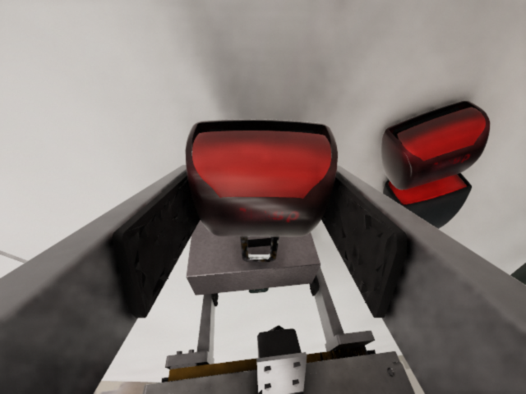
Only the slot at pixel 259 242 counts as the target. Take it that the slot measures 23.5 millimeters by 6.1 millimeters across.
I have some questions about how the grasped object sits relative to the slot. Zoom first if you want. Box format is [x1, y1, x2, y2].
[190, 180, 330, 320]
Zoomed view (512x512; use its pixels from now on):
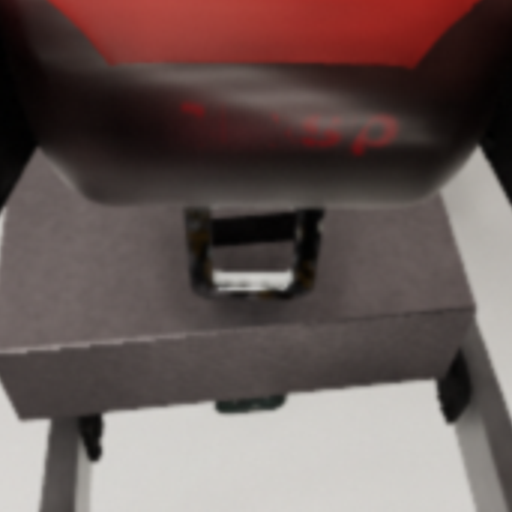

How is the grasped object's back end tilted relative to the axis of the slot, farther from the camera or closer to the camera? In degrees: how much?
0°

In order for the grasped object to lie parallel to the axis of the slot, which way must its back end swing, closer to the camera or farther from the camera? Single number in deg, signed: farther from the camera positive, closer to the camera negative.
0

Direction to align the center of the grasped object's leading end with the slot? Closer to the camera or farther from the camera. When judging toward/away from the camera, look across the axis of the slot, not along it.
Farther

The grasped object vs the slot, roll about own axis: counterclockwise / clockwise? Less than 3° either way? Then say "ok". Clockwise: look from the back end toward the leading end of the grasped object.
Clockwise

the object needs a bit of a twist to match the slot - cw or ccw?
ccw

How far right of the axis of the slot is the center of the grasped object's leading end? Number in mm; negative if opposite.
0

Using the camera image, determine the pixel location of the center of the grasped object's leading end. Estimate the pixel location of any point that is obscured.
[252, 293]

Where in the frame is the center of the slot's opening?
[255, 229]

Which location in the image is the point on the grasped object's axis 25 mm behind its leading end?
[254, 212]

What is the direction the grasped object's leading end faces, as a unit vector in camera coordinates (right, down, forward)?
[-0.03, 0.68, 0.73]

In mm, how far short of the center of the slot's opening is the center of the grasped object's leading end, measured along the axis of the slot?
3 mm

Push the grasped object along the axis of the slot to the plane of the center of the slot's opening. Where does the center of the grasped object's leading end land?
[251, 302]

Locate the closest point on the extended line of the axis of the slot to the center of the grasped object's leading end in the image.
[255, 219]
